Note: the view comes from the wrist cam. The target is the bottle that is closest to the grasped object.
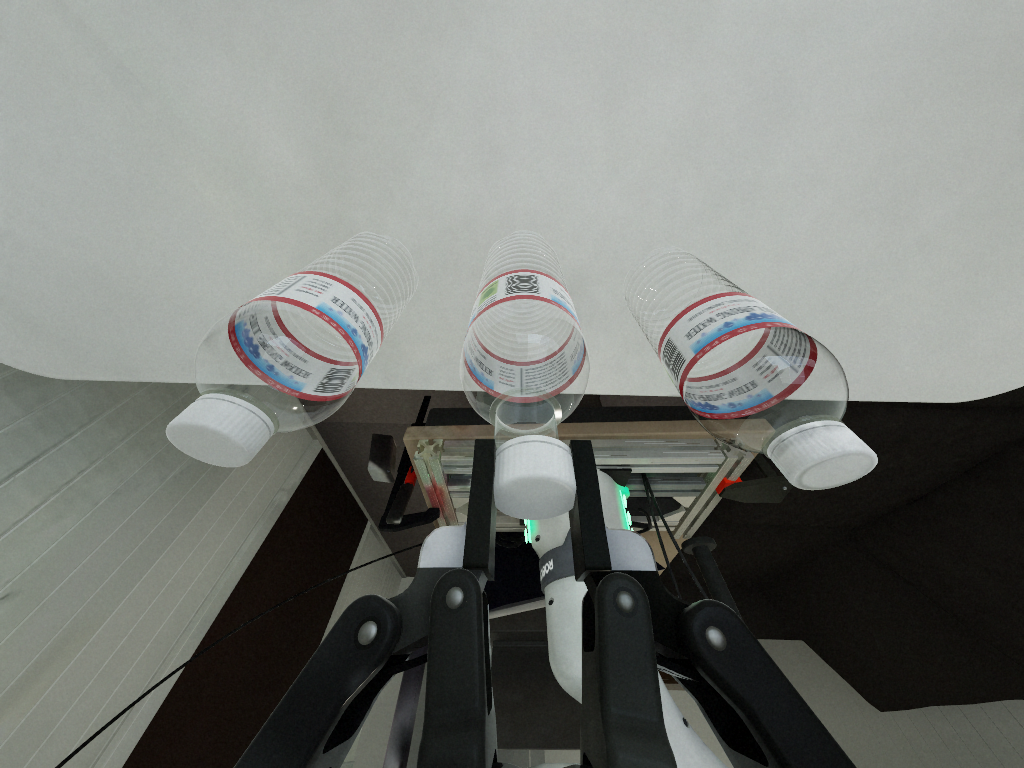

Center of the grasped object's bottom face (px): (533, 461)
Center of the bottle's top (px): (525, 416)
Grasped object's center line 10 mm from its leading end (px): (534, 487)
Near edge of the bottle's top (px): (524, 389)
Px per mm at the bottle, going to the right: 2.4
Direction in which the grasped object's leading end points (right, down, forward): [0.02, -0.63, 0.78]
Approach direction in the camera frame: [0.02, -0.65, 0.76]
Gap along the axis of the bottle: 21.7 mm
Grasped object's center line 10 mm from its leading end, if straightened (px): (534, 487)
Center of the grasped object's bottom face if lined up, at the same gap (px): (526, 461)
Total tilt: 1°
